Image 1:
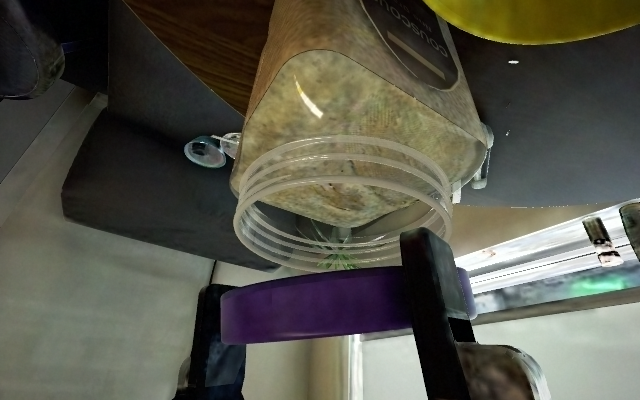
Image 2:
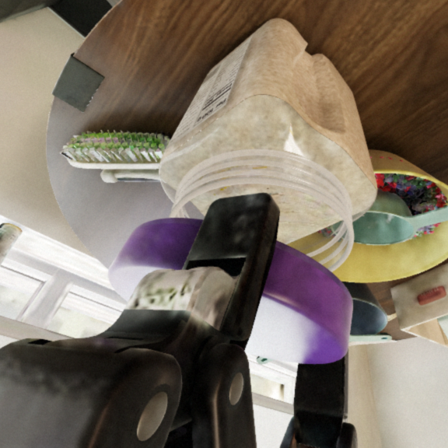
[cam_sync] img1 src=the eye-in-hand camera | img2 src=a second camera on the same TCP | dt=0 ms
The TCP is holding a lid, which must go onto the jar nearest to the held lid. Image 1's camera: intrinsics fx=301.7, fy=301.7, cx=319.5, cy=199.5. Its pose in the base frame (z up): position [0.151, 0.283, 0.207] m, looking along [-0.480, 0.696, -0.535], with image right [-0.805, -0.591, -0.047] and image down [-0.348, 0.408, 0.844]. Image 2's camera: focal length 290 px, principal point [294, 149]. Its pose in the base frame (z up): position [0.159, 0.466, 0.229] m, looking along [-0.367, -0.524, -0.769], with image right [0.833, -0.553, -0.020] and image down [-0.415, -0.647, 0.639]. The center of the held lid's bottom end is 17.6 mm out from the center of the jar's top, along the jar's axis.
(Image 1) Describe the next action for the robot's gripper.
Tilt the lid's tail end 7 deg left and 10 deg to the near side, pivoting on its leading end. Move the lid 1.5 mm left and 7.5 mm to the near side. Then slide it straight on.
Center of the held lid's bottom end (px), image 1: [343, 288]
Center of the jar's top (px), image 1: [340, 240]
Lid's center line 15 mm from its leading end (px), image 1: [348, 327]
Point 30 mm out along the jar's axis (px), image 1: [339, 315]
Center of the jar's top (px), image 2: [260, 246]
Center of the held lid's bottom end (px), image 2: [238, 282]
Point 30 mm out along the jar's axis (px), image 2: [252, 314]
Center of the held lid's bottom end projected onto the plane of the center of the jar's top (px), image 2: [244, 245]
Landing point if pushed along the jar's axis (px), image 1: [343, 248]
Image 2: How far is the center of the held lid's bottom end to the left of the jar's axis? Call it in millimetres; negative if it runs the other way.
7.6
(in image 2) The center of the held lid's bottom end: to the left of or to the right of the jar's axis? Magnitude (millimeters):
Left, 7.6 mm
